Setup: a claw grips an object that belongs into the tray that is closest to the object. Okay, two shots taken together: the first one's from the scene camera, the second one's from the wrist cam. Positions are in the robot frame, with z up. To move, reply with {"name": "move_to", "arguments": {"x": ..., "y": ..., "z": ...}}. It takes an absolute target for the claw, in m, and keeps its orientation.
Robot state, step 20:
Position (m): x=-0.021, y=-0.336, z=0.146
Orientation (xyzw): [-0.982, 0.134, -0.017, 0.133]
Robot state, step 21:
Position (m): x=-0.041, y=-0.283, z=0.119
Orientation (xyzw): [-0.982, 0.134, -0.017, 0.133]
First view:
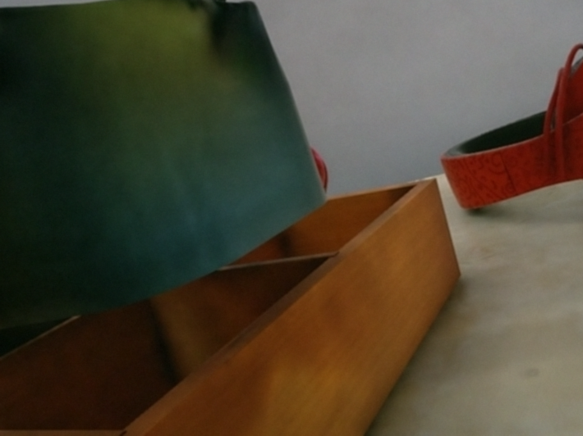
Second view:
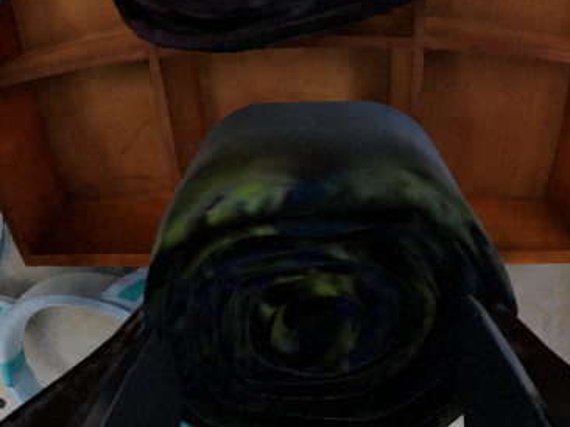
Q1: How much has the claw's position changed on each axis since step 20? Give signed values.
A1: x=-0.020, y=0.053, z=-0.027

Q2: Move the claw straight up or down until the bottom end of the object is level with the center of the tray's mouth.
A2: {"name": "move_to", "arguments": {"x": -0.041, "y": -0.283, "z": 0.102}}

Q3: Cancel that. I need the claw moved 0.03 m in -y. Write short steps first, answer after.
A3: Now at x=-0.041, y=-0.283, z=0.119
Move by x=0.000, y=-0.030, z=0.000
x: -0.041 + 0.000 = -0.041
y: -0.283 - 0.030 = -0.313
z: 0.119 + 0.000 = 0.119
So: {"name": "move_to", "arguments": {"x": -0.041, "y": -0.313, "z": 0.119}}
